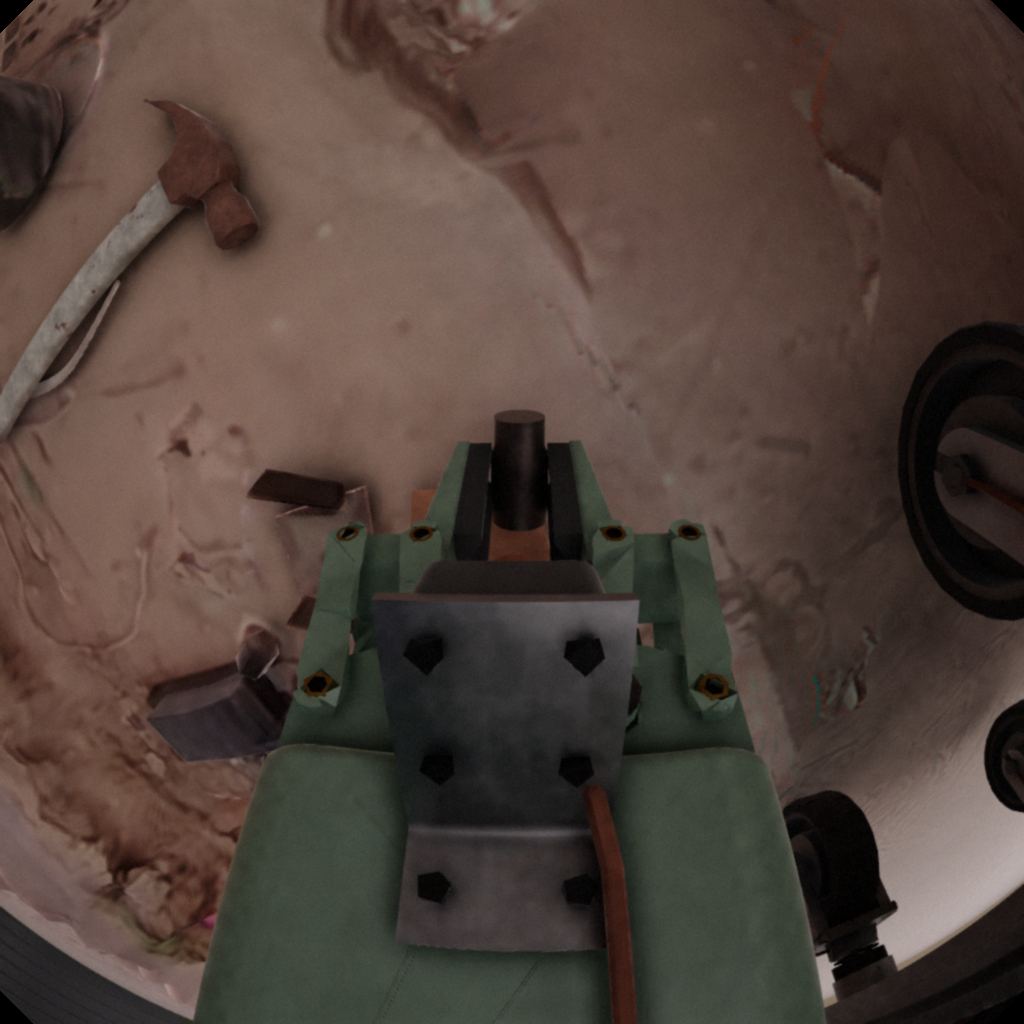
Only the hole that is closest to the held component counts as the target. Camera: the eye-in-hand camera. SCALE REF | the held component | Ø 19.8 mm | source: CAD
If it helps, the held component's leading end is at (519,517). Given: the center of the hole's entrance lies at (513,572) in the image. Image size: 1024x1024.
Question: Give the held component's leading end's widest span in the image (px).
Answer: 55 px

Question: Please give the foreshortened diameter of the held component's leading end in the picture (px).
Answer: 26 px

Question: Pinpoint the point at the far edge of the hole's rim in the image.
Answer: (513,554)

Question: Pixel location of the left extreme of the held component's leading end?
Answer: (492,517)

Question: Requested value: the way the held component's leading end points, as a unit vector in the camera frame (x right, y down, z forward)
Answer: [0.01, 0.89, 0.45]

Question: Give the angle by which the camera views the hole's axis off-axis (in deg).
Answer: 45°

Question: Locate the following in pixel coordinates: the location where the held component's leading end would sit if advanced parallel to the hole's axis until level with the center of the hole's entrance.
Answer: (518,575)

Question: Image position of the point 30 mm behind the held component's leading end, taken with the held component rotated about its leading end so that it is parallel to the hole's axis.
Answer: (521,445)

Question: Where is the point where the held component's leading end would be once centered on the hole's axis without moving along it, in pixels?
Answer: (513,514)

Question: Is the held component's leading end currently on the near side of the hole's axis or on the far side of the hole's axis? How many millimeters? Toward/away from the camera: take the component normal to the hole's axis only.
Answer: near side, 1.8 mm

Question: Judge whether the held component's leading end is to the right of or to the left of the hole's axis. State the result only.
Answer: right

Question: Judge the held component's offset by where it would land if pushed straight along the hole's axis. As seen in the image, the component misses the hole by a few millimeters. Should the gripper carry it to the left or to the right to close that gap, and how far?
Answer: To the left, 2.1 mm

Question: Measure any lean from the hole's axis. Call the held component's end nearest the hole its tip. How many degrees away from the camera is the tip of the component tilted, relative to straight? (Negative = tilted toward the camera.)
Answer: -11°

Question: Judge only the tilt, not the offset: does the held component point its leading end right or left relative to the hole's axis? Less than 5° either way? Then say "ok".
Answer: ok

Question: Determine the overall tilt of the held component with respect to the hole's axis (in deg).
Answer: 11°
